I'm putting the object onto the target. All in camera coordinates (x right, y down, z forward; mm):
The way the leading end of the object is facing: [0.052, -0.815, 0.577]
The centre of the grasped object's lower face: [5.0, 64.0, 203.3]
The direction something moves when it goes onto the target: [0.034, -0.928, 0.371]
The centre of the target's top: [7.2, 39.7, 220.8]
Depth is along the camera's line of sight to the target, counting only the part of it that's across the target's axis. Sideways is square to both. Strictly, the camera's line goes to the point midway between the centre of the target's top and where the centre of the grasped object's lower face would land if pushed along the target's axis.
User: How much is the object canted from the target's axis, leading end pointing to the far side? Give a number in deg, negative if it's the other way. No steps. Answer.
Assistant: 13.5

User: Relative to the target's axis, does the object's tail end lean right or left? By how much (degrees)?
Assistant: Left, 0.8 degrees

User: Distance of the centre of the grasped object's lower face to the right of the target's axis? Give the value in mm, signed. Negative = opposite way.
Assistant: -1.1

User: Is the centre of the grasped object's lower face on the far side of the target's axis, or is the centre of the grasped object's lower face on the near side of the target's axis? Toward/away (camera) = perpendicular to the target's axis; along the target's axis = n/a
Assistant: Near side
